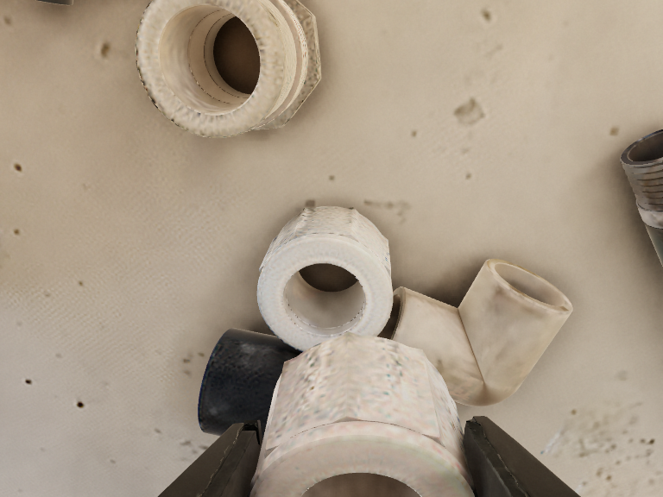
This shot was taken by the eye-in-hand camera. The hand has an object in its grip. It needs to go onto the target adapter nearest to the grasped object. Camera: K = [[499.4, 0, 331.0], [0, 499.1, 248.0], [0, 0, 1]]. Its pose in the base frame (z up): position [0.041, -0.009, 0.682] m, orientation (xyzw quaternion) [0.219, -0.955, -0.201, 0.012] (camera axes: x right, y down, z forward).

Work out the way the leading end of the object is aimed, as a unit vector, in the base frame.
[0.03, -0.01, -1.00]

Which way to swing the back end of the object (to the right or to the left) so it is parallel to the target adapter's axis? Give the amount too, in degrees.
Left, 1°

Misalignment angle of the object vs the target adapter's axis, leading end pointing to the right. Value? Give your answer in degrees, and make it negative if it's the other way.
-1

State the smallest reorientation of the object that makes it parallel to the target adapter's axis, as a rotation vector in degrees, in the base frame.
[1, 1, 0]

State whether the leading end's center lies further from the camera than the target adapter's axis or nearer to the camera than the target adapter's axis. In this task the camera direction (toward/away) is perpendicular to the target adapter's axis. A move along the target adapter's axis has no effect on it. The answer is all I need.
Further

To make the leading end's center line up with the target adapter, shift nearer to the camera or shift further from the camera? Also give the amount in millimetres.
Nearer, 5 mm

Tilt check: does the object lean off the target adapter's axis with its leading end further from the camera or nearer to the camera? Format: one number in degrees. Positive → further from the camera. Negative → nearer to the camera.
-1
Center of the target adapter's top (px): (323, 300)
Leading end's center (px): (360, 409)
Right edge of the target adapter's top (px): (392, 306)
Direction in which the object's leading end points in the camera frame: [0.05, -0.41, 0.91]
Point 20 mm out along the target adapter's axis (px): (317, 341)
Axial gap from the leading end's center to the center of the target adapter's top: 36 mm
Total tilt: 2°
